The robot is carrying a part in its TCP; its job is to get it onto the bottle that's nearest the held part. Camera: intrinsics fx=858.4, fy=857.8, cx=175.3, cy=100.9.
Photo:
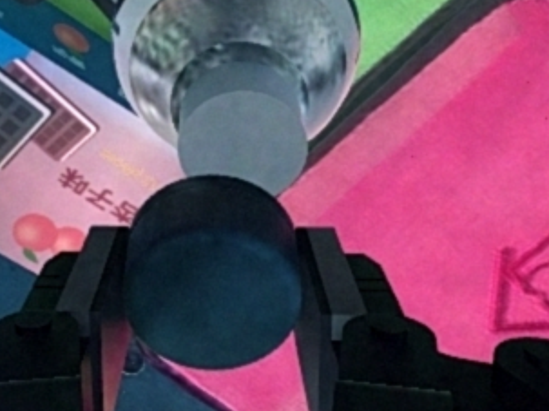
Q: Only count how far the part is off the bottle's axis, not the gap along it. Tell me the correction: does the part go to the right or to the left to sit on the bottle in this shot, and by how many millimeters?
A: To the right, 6.6 millimeters
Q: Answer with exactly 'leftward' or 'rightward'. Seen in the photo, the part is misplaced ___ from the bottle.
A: leftward
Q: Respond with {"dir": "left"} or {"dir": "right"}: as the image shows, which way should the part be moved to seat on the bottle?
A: {"dir": "right"}
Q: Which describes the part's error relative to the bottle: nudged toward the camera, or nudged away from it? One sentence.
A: It's nudged away from the camera.
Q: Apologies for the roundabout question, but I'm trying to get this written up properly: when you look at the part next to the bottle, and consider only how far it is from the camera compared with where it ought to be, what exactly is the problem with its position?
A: It's too far from the camera
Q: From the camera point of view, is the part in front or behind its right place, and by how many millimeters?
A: Behind, 8.0 mm
